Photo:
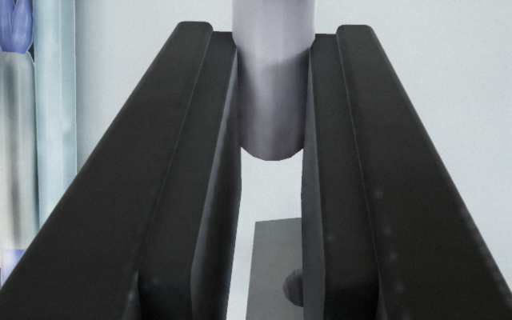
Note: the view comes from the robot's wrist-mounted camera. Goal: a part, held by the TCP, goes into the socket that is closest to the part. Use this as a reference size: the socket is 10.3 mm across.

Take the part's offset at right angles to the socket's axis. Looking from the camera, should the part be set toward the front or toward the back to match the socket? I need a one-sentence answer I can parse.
It should be set toward the back.
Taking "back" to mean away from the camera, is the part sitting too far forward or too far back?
too far forward
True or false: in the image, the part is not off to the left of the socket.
False
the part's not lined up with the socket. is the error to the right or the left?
to the left
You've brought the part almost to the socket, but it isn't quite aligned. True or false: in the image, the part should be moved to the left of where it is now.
False
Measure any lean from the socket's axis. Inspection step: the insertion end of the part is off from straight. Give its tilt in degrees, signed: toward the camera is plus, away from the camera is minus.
-10°
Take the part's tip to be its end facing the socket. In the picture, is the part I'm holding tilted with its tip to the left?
Yes
